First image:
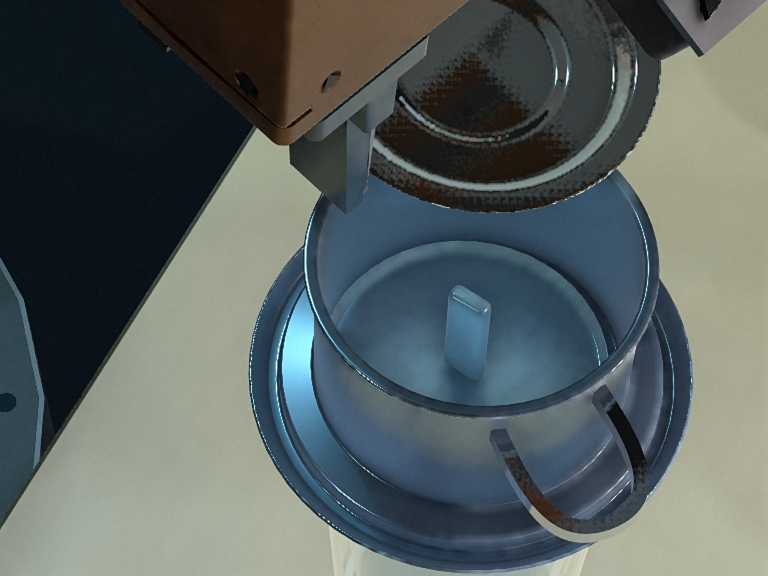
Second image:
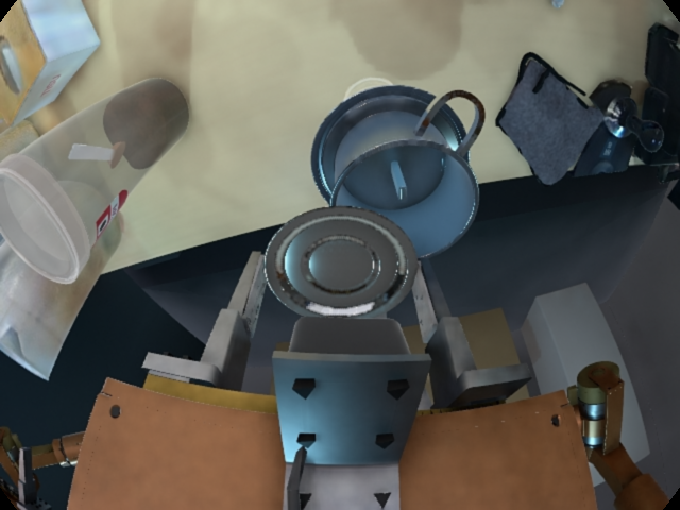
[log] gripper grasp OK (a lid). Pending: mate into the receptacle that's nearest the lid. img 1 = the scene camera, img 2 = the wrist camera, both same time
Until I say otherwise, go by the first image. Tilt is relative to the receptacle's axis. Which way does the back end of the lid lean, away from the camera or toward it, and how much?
Toward the camera, 4.6 degrees.
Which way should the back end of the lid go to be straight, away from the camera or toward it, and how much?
Away from the camera, 4.6 degrees.
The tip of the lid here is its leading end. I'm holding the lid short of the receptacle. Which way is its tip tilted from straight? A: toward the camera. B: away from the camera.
B
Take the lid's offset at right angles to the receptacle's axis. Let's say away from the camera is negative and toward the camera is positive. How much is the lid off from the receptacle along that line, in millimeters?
-41 mm
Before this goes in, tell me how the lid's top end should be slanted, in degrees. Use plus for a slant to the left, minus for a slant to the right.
+6.3°
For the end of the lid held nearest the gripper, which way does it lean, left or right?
right
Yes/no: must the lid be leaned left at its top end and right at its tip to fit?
yes
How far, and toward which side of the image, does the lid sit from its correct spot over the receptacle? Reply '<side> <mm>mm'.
left 5mm
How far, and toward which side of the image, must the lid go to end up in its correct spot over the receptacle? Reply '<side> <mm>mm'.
right 5mm
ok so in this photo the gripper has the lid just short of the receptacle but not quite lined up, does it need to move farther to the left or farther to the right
farther to the right
